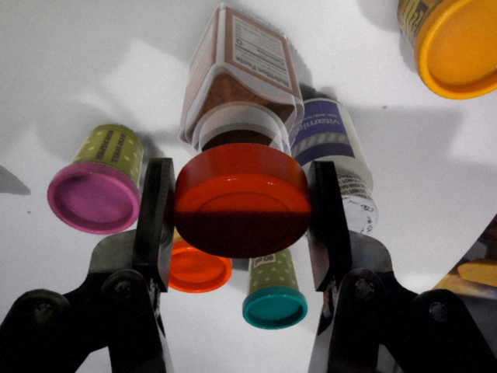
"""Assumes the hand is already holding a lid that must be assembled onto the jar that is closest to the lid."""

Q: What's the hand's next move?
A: Tilt the lid's rear end 7° nearer to the camera, pivoting on its leading end. Shift the lid 3.0 mm further from the camera. Then slide it straight on.
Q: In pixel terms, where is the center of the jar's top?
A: (241,167)
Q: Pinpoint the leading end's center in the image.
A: (241,190)
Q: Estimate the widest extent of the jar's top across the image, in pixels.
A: 102 px
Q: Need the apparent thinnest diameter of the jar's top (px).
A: 80 px
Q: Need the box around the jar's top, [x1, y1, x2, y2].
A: [190, 123, 292, 204]
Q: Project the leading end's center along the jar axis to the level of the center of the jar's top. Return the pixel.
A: (241,160)
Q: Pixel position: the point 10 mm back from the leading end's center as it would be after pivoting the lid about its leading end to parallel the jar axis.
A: (242,211)
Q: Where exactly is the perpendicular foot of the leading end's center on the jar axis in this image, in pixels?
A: (241,197)
